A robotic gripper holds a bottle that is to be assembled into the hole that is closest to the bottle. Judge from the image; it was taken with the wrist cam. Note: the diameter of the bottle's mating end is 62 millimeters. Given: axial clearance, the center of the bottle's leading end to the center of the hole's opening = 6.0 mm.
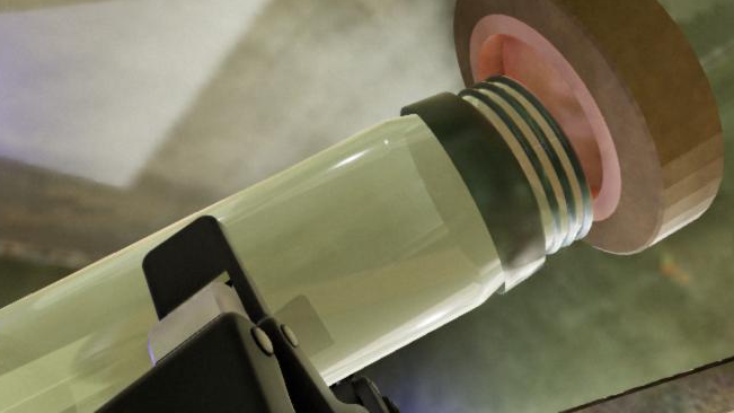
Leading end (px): (529, 157)
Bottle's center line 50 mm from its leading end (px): (401, 223)
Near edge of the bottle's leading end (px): (571, 138)
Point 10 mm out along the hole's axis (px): (506, 136)
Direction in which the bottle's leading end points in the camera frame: [0.89, -0.45, 0.07]
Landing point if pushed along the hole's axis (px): (544, 148)

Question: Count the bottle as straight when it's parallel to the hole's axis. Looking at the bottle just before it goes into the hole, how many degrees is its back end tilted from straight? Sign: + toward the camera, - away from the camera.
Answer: +2°

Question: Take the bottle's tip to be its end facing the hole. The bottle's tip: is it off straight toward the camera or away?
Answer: Away, by 2°.

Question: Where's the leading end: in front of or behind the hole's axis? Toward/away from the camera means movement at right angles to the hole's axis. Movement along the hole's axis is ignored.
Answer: Behind

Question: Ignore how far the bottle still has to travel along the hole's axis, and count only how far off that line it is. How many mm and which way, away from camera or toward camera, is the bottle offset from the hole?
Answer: 3 mm away from the camera.

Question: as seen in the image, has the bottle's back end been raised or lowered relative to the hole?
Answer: it's been raised.
